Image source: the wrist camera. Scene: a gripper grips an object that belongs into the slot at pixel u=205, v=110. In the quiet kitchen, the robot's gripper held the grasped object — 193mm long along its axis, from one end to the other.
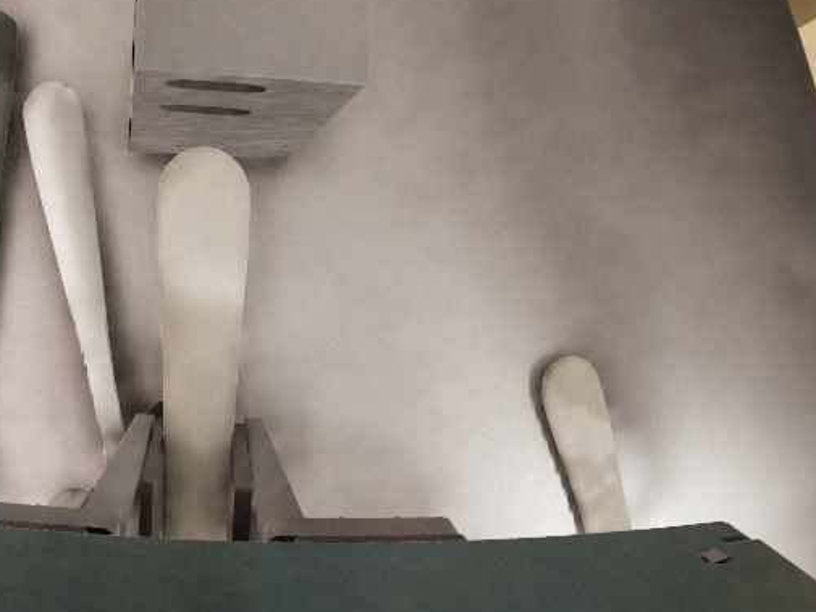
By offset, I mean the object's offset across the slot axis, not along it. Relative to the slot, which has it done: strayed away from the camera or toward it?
toward
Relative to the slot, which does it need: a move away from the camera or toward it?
away
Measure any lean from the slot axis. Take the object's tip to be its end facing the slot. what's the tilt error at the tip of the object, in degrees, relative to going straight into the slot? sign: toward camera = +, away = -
+3°
